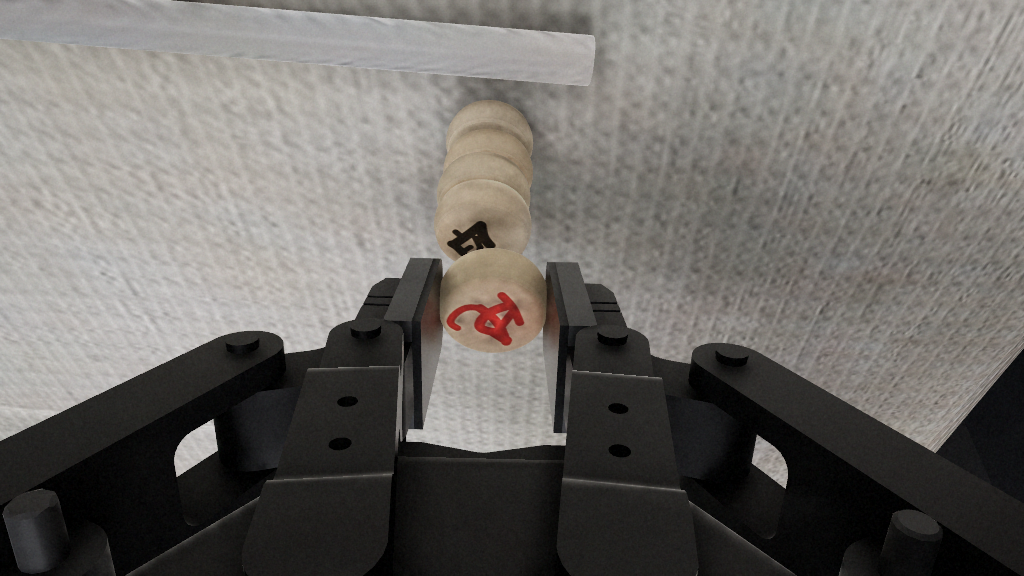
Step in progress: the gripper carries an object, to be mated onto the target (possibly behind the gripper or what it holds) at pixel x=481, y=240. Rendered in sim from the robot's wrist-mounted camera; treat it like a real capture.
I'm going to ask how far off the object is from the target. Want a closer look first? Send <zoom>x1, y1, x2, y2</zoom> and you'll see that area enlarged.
<zoom>310, 110, 590, 390</zoom>
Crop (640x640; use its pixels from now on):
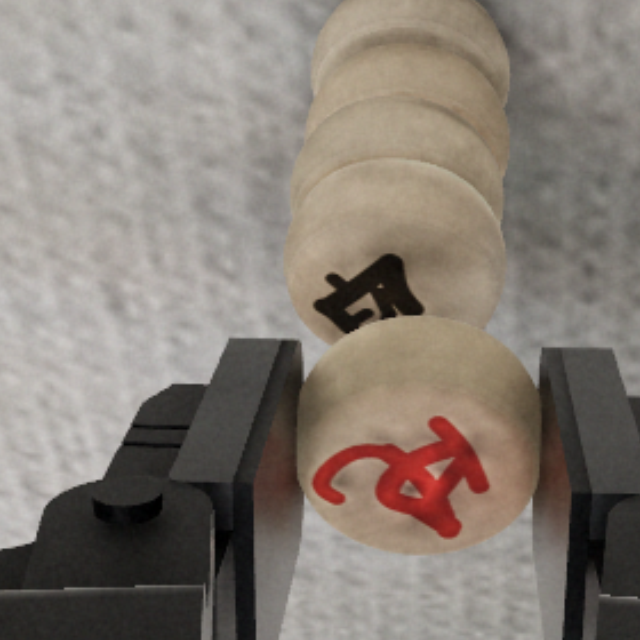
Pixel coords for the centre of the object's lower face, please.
(420, 401)
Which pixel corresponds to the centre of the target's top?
(391, 298)
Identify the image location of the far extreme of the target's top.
(386, 369)
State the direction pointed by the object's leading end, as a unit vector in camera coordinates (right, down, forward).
[0.01, -0.65, 0.76]
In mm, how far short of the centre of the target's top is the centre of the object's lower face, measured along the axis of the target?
19.3 mm
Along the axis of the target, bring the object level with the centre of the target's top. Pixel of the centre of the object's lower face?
(430, 269)
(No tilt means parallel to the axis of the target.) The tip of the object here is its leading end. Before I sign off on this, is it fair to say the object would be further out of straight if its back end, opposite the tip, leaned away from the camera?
No
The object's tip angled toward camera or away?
away
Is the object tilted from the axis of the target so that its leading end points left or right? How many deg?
Left, 1°
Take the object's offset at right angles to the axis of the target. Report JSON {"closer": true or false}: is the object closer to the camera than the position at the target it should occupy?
{"closer": true}
